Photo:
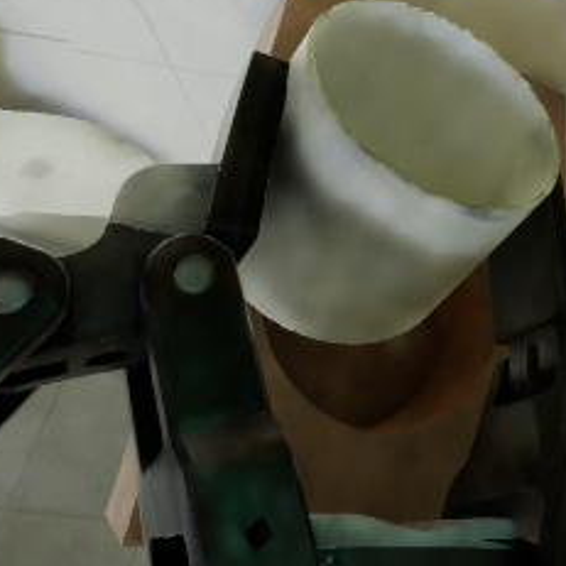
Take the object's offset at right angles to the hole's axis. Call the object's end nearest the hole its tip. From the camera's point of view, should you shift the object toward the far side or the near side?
The far side
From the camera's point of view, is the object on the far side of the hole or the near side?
The near side
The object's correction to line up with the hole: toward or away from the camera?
Away
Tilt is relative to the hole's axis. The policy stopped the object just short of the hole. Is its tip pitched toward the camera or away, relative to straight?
Its tip is pitched toward the camera.
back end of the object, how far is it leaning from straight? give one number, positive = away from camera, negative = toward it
+7°
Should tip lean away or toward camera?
away
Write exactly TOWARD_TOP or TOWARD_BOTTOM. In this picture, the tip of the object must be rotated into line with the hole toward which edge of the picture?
TOWARD_TOP
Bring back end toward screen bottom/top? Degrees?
Toward screen bottom, 10°
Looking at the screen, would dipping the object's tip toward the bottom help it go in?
No
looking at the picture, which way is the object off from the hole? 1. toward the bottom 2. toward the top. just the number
2
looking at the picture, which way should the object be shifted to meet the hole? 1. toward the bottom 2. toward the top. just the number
1
